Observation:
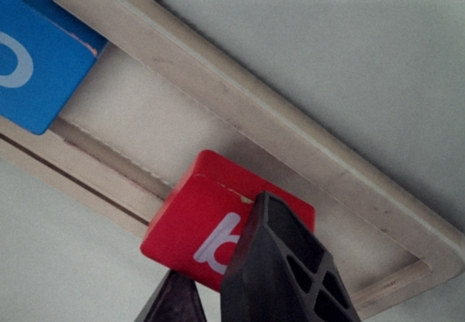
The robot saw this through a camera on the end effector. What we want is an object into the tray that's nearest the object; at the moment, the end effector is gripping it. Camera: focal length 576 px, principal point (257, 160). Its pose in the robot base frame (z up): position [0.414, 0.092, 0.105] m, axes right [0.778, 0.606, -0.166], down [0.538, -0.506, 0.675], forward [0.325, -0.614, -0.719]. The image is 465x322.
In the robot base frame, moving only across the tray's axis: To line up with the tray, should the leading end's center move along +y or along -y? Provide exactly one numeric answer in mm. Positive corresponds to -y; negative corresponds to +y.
-3.9
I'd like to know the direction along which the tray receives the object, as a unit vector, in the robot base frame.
[0.00, 0.00, -1.00]
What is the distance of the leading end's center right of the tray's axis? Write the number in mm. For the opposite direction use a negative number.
-3.3
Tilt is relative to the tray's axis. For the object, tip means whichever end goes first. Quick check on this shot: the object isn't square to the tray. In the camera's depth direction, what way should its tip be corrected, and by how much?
Toward the camera, 6.6°
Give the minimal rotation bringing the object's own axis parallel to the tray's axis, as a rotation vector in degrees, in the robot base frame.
[6, 2, 0]
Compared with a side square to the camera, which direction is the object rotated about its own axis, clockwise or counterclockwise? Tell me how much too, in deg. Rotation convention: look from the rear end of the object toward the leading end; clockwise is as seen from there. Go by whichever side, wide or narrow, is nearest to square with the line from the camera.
clockwise, 19.6°
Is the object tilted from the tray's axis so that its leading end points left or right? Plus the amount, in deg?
left, 1.0°
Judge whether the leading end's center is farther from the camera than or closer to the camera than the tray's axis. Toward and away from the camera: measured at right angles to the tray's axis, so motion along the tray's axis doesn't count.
farther
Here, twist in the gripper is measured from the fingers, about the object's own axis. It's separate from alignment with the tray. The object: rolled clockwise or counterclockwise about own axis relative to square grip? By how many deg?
counterclockwise, 9.7°
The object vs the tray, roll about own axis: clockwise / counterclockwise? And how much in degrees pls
counterclockwise, 7.6°
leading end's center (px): (230, 218)
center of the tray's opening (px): (247, 201)
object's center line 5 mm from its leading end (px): (226, 232)
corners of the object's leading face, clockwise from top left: (204, 144), (320, 209), (251, 280), (146, 226)
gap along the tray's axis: 4.4 mm
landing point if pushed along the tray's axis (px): (233, 205)
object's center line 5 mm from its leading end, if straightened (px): (226, 233)
